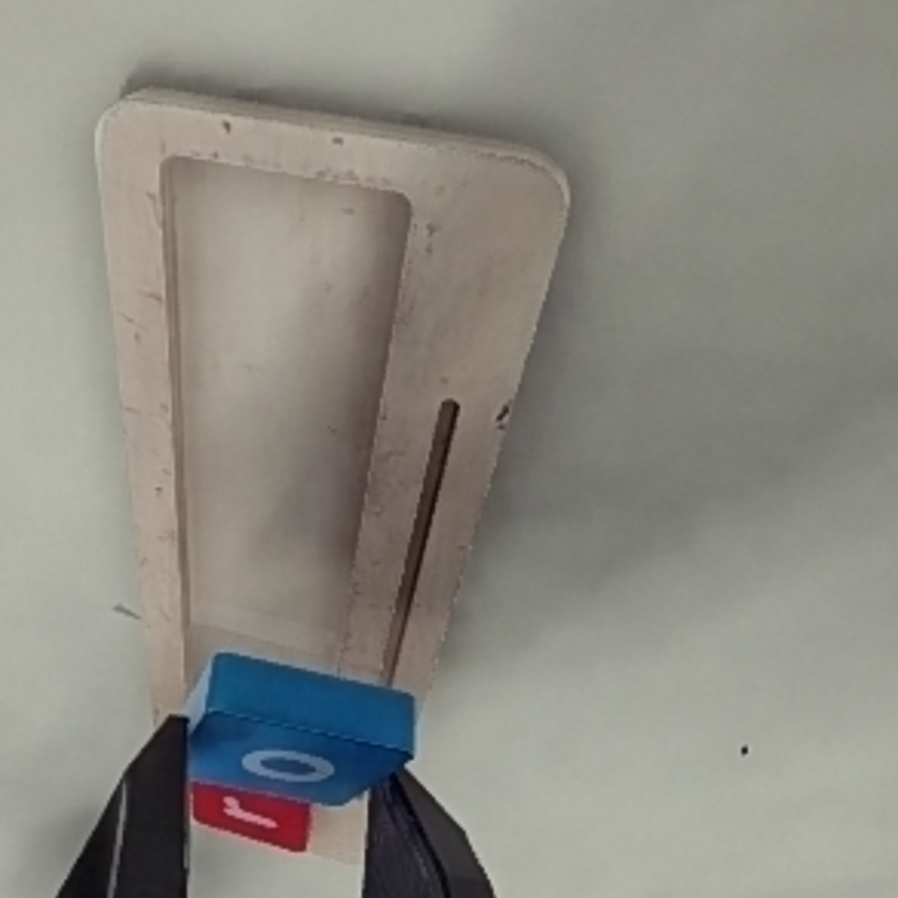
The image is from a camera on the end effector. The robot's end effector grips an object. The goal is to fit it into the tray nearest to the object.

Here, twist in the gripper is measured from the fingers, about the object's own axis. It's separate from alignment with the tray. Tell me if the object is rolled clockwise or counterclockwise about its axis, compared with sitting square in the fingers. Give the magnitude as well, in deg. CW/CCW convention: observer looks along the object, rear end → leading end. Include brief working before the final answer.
Across its leading end, its midline runs from (192, 689) to (379, 730)
Square in the fingers, that would run from (192, 690) to (380, 729)
So it's rolled about 0°
So: 0 degrees

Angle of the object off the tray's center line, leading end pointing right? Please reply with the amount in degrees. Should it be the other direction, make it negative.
-15

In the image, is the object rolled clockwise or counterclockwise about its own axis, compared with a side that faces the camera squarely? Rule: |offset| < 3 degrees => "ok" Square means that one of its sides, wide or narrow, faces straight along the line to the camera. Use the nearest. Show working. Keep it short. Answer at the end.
Across its leading end, its midline runs from (192, 689) to (379, 730)
Square to the camera, that would run from (190, 700) to (387, 720)
So it's rolled about 16° clockwise
So: Clockwise

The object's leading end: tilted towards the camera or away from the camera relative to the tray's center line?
Towards

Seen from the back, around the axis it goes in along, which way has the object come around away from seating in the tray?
Clockwise

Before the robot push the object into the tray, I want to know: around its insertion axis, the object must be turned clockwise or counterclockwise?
Counterclockwise

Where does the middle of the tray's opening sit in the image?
(262, 559)

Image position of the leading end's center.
(289, 710)

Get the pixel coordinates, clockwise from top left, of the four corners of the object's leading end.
(216, 647), (423, 695), (344, 758), (173, 723)

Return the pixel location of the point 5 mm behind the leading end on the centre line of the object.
(286, 739)

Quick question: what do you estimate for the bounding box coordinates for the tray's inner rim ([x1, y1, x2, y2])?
[155, 150, 416, 779]

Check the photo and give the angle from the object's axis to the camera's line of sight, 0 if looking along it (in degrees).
67

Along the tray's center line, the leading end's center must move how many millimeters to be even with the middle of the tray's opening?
28.0 mm

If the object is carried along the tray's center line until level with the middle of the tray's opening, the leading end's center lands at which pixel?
(331, 598)

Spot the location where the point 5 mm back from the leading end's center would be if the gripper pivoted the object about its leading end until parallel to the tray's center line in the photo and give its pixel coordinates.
(280, 734)
